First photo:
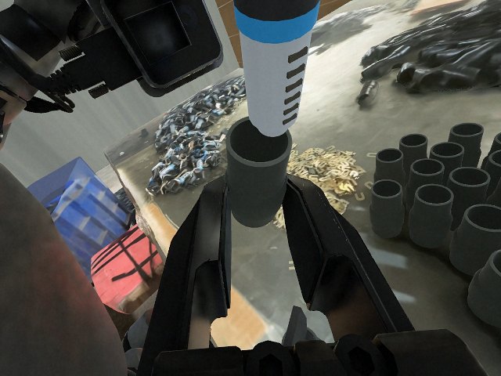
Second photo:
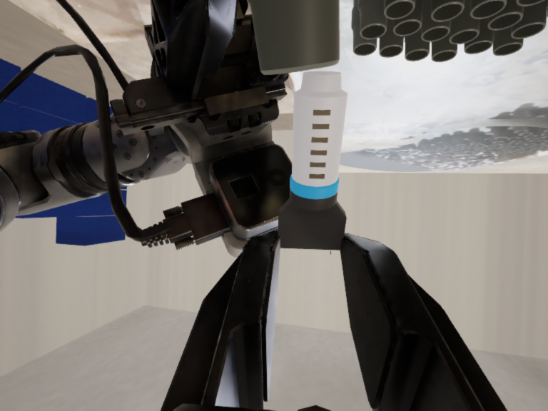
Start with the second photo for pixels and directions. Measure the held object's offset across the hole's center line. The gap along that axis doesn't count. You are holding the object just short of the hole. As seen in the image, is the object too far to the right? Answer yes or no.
Yes
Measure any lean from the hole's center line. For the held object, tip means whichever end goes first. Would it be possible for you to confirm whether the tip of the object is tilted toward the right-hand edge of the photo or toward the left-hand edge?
It is tilted toward the right-hand edge.
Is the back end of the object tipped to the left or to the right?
left
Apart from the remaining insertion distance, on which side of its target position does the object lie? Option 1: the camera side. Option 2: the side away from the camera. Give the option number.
1
